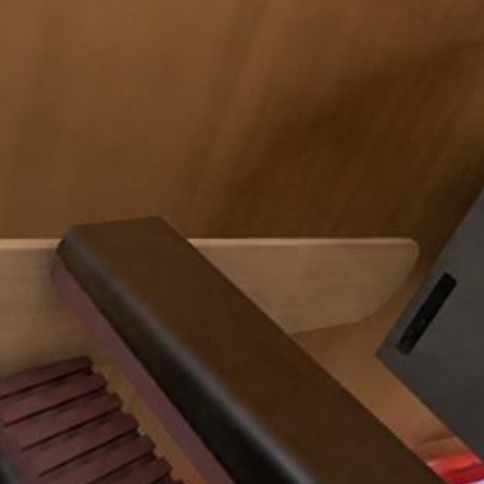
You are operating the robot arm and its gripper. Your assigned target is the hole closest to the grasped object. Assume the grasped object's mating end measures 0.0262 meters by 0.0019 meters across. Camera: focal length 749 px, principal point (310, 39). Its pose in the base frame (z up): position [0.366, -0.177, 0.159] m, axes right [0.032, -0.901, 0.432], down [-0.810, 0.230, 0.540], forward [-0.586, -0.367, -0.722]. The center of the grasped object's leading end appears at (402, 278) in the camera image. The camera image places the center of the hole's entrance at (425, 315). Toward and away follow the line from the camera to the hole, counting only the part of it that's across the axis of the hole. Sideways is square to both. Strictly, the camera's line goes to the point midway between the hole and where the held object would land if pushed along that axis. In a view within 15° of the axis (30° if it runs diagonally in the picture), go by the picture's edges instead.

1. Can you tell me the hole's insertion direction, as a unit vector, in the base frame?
[-0.40, -0.83, -0.38]

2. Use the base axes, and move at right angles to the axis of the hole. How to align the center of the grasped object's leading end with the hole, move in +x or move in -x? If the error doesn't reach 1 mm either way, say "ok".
-x

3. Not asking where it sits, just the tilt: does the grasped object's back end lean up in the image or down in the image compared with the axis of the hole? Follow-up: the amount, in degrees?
12.0° up

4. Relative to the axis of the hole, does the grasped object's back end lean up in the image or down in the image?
up

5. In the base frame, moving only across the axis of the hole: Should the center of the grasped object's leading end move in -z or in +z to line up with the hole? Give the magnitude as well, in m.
0.0089 m +z

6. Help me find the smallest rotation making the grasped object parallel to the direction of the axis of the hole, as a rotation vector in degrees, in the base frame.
[5, -9, 14]

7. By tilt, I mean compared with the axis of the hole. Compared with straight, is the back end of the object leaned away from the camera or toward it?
Toward the camera

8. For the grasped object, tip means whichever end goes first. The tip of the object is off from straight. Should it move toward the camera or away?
toward

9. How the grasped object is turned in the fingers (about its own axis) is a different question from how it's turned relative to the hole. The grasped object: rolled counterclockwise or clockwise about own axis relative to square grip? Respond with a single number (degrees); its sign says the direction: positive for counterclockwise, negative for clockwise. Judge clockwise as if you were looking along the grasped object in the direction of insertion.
0.3

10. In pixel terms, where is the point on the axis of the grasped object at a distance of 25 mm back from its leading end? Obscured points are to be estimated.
(355, 282)

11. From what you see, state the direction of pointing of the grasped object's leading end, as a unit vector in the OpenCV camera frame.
[0.55, 0.22, 0.81]

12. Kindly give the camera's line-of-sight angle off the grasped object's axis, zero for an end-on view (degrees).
26.8

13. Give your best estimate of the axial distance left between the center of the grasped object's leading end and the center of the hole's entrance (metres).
0.0019

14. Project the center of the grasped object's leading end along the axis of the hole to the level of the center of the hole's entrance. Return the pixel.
(406, 276)

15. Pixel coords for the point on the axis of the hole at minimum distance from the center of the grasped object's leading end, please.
(422, 318)
